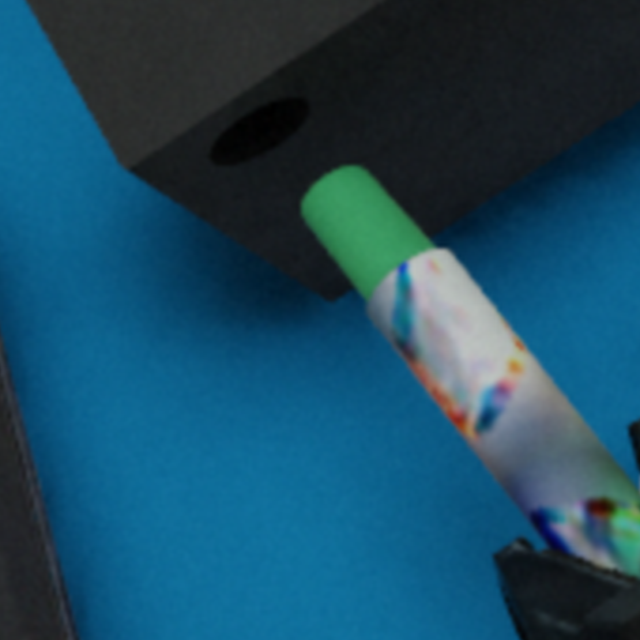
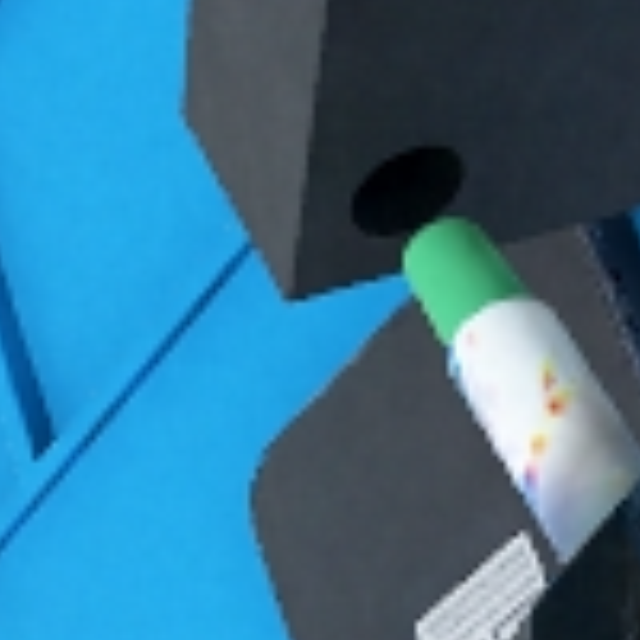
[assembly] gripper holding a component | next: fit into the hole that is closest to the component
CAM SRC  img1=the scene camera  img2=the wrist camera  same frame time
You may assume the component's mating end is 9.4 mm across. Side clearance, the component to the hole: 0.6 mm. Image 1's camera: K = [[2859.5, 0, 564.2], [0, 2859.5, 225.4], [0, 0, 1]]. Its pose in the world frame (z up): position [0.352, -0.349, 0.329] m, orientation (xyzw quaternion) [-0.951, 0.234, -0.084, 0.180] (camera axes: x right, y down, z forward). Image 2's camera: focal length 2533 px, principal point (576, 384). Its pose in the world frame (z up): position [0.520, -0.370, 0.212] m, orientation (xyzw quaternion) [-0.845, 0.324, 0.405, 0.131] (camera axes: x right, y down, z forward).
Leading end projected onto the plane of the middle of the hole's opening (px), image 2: (393, 170)
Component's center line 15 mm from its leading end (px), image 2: (514, 369)
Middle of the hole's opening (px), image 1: (260, 132)
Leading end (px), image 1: (330, 187)
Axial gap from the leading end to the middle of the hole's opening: 9.1 mm
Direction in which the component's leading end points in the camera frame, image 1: [-0.59, -0.73, 0.36]
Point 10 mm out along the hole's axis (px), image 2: (459, 275)
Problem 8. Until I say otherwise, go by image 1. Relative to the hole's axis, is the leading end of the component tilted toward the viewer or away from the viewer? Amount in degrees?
Away, 4 degrees
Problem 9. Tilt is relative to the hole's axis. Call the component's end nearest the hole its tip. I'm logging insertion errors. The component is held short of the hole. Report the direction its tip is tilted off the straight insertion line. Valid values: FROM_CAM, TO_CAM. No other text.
FROM_CAM
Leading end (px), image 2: (440, 247)
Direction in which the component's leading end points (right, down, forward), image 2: [-0.42, -0.67, 0.61]
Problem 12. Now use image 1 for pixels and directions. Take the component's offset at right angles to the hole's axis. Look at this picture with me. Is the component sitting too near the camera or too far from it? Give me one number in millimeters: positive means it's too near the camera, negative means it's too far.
+2.1 mm
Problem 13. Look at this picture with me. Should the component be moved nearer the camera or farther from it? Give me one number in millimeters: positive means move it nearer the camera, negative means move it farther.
-2.1 mm
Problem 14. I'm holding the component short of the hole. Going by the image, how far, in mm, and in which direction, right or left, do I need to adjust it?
2.9 mm, left
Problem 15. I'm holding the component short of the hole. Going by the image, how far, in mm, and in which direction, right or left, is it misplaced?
2.9 mm, right
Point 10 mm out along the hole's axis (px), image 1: (311, 219)
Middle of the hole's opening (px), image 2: (408, 191)
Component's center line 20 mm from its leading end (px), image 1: (455, 350)
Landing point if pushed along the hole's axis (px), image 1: (282, 108)
